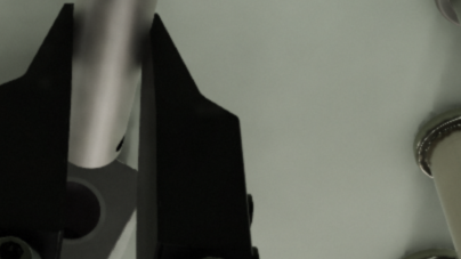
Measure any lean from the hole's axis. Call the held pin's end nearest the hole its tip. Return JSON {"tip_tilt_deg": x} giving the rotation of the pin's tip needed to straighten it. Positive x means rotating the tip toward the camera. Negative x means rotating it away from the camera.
{"tip_tilt_deg": -6}
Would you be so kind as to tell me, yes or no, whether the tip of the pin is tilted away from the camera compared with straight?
No
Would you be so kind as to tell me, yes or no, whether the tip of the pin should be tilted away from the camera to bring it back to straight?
Yes
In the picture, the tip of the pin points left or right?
right
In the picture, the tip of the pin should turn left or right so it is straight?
left
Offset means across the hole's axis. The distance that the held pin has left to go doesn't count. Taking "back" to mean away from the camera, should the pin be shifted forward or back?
forward
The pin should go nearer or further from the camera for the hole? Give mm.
Nearer, 0.6 mm.
